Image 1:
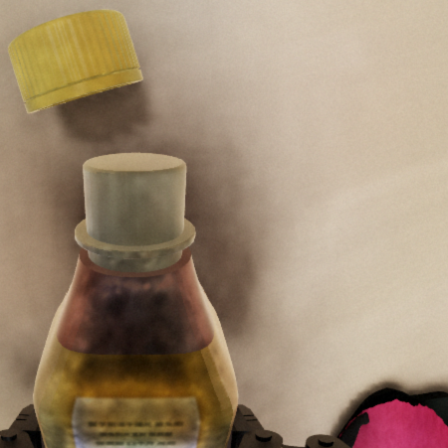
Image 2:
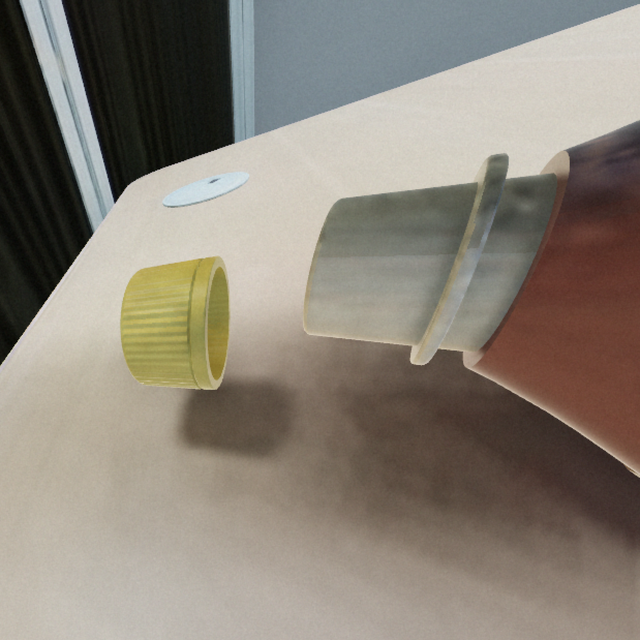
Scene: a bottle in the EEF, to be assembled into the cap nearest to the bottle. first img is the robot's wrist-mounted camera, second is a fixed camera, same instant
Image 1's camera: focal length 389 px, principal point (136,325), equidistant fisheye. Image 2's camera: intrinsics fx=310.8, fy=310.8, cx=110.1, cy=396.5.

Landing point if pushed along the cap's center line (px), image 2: (223,282)
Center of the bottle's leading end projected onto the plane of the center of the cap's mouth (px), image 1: (113,86)
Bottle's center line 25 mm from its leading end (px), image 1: (135,251)
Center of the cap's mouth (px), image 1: (85,95)
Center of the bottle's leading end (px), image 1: (134,160)
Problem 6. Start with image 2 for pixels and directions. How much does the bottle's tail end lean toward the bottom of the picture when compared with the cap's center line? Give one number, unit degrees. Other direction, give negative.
7.7
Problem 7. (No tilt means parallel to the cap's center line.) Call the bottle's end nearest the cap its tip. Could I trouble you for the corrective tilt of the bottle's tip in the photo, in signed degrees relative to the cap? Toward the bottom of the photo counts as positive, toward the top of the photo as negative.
+7.7°
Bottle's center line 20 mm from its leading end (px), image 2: (460,271)
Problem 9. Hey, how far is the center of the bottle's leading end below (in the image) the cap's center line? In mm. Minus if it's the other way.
-10
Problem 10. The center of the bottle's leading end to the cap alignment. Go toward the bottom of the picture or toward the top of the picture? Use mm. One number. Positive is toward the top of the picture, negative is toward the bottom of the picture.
-10
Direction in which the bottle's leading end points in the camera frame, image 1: [0.00, -0.81, -0.58]
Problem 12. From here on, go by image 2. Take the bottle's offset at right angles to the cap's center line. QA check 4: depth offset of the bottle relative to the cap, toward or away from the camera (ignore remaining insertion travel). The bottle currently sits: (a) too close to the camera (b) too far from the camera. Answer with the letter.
b
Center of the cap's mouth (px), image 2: (219,325)
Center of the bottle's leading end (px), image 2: (321,271)
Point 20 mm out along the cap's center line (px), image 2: (321,320)
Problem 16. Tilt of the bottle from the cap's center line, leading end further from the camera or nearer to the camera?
Further
